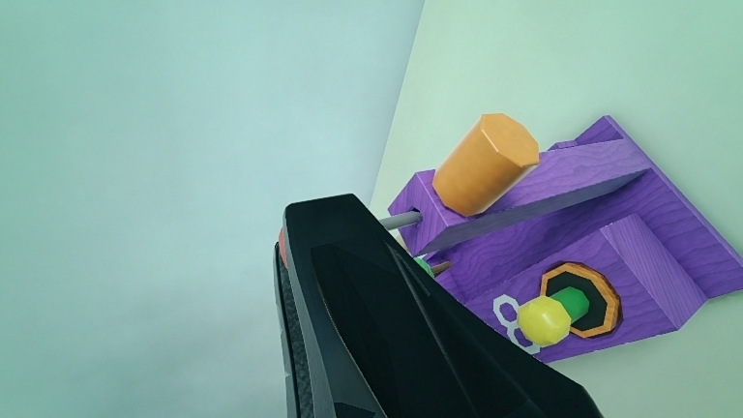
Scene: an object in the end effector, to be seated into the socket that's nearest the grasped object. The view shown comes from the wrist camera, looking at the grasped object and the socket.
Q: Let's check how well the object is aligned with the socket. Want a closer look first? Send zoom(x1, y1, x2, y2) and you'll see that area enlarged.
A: zoom(370, 160, 470, 260)
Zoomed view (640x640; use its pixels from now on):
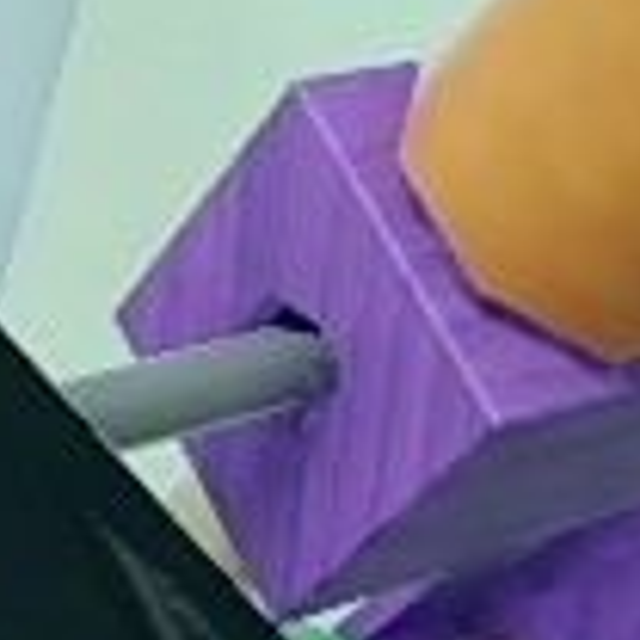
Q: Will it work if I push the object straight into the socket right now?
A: Not yet. Shift the object 4.4 mm to the far side. Then push it straight in.
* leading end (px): (325, 355)
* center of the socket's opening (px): (282, 365)
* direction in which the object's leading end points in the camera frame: [0.83, -0.19, 0.53]
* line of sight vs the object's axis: 50 deg
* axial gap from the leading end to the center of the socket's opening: 0.5 mm
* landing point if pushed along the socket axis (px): (332, 354)
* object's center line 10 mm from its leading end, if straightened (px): (179, 392)
